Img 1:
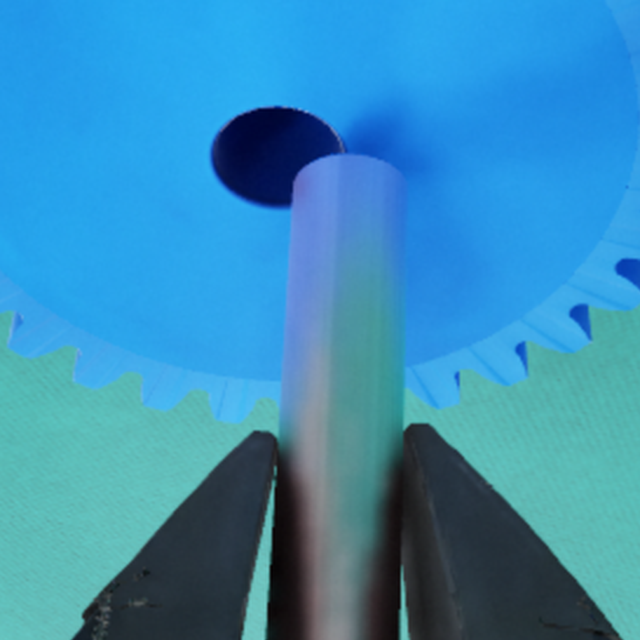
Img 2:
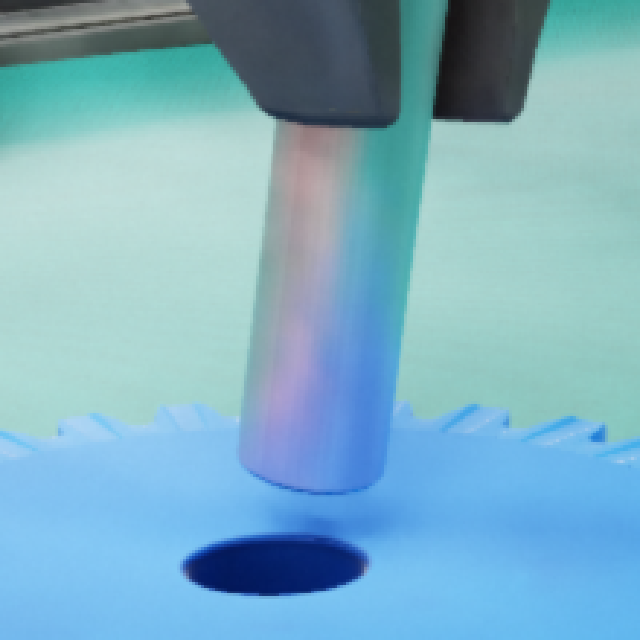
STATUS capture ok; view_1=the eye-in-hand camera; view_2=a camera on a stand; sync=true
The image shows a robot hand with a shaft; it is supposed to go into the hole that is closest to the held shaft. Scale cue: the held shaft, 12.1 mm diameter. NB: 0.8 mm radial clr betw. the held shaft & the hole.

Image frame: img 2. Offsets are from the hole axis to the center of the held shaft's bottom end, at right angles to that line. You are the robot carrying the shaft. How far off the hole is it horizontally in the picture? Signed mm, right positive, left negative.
+2.9 mm
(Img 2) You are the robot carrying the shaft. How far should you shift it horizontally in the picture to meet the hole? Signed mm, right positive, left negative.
-2.9 mm
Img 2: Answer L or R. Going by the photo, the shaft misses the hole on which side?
R
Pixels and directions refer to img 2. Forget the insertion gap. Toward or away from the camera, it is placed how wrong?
Too far away from the camera
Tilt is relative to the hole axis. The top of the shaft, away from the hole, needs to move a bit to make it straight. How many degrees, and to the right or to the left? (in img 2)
8° to the left
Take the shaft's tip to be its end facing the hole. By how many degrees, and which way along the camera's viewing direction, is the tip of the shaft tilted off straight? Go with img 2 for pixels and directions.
7° away from the camera
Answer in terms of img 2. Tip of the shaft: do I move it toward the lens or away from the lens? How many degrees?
Toward the lens, 7°
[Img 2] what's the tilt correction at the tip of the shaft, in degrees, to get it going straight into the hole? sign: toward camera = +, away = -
+7°
